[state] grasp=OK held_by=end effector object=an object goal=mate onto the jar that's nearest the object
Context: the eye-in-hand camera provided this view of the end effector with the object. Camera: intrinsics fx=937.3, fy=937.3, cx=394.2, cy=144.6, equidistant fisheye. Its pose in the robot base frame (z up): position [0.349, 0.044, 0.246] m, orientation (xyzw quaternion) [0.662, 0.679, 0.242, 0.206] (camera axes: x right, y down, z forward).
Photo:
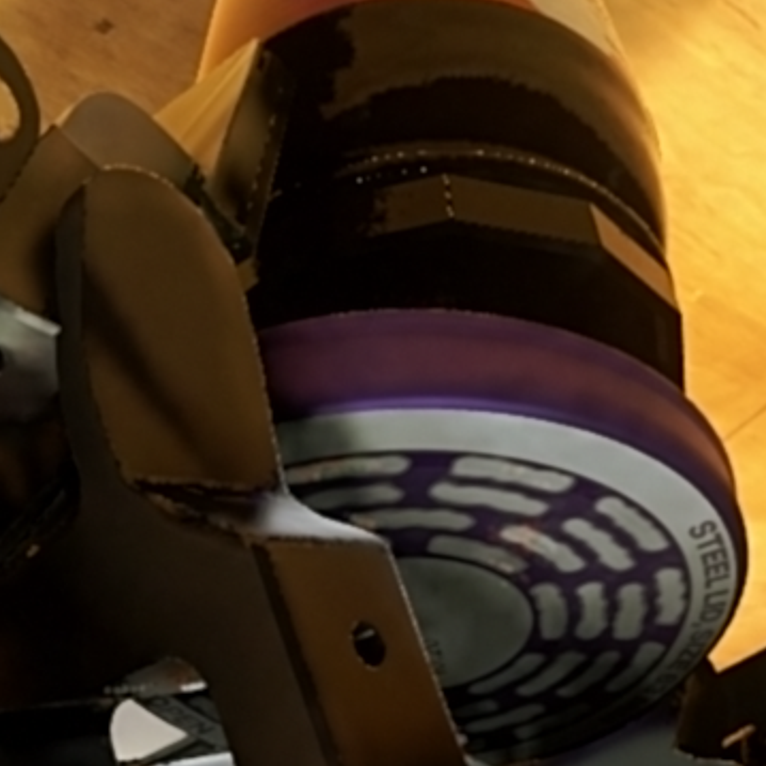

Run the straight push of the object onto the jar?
Not yet. Tilt the object's back end 10 deg to the far side, pivoting on its leading end. Move the object 5 mm right and 4 mm to the far side. Then guide it straight on.

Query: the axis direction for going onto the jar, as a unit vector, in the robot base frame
[0.00, 0.00, -1.00]

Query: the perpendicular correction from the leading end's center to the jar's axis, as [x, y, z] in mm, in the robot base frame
[3.7, 5.3, 0.0]

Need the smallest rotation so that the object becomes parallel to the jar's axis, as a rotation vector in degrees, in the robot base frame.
[-2, 10, 0]
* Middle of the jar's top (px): (437, 412)
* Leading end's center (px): (402, 569)
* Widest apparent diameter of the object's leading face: 670 px
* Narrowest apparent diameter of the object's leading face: 416 px
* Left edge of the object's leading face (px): (79, 571)
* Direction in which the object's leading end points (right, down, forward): [-0.02, -0.46, 0.89]
